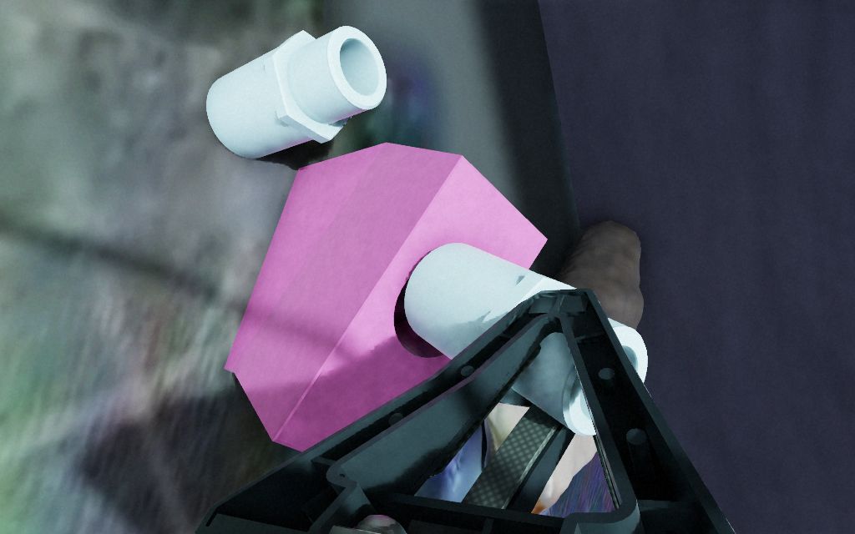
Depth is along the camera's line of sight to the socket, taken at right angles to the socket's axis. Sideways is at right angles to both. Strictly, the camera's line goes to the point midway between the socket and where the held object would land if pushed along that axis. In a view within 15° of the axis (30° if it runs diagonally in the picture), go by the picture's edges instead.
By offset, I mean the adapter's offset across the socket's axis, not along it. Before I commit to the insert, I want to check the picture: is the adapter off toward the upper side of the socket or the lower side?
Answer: It's off toward the upper side in the picture.
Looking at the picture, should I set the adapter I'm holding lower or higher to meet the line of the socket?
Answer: lower
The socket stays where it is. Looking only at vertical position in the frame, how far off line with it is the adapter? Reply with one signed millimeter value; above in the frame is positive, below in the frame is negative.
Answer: +5.5 mm
